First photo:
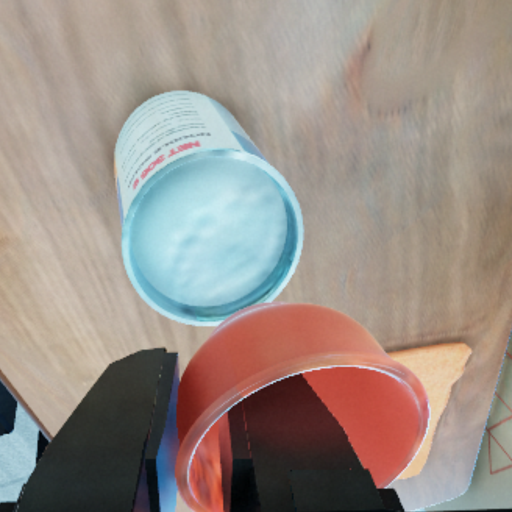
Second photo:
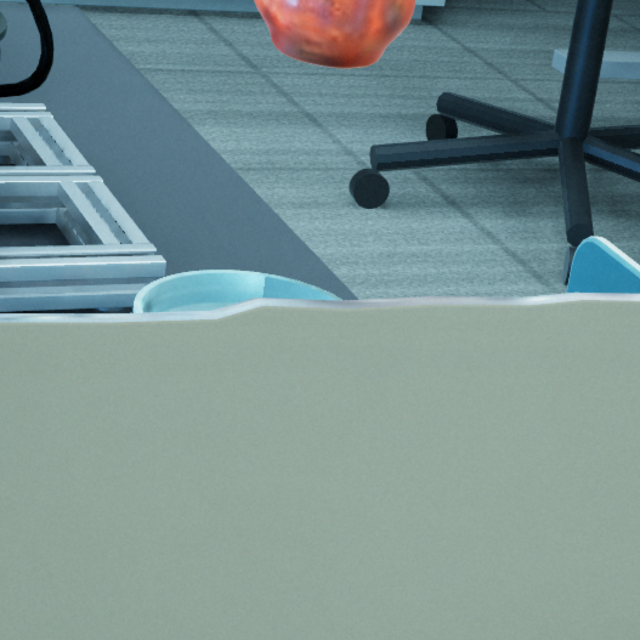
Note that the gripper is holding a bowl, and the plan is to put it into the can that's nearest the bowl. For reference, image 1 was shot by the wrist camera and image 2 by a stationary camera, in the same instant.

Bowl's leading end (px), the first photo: (261, 354)
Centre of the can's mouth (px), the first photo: (215, 249)
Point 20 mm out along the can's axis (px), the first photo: (227, 278)
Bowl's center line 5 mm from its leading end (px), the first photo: (267, 368)
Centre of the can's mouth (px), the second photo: (250, 312)
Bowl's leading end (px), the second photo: (325, 55)
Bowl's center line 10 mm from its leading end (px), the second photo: (330, 19)
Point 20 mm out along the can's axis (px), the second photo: (258, 246)
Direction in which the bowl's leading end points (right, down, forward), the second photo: [-0.18, 0.91, 0.38]
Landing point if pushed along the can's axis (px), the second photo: (292, 310)
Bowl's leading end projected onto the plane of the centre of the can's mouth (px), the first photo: (204, 215)

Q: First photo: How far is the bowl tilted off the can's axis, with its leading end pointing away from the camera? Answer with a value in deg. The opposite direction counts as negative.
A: 0

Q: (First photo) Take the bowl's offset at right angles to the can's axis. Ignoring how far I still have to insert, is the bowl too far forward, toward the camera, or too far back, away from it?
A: It's too far forward.
